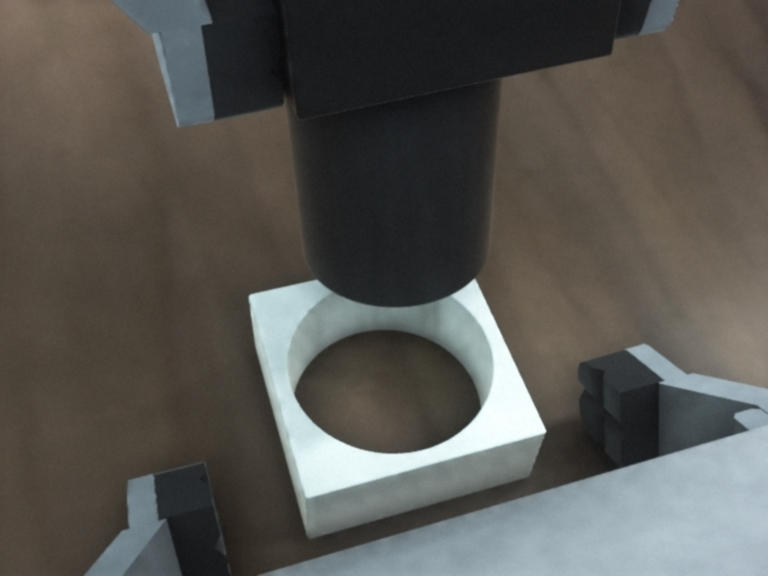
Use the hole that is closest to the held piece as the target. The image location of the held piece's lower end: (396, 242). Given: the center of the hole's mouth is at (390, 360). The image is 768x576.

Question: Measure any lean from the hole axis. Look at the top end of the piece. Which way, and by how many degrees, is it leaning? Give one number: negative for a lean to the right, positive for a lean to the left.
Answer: +4°

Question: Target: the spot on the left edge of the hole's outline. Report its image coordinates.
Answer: (287, 352)

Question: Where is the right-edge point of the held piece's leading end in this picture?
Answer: (490, 244)

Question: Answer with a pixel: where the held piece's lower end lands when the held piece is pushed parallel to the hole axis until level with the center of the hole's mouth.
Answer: (391, 301)

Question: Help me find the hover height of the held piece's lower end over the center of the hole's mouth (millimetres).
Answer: 19 mm

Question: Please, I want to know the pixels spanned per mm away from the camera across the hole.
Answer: 4.2

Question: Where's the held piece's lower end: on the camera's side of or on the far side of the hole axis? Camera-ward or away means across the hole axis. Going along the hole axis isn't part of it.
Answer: Far side

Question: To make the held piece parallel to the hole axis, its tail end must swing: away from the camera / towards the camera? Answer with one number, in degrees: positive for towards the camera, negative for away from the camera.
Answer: 9

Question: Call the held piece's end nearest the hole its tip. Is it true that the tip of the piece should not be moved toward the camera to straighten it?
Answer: Yes

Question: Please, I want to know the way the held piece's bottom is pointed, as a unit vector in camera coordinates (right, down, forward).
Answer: [0.03, 0.72, 0.70]

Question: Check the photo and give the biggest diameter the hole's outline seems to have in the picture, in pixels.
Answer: 205 px

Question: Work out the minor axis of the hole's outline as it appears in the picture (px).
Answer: 174 px

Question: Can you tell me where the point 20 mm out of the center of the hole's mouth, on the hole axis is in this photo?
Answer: (395, 300)

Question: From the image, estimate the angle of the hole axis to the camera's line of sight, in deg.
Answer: 33°
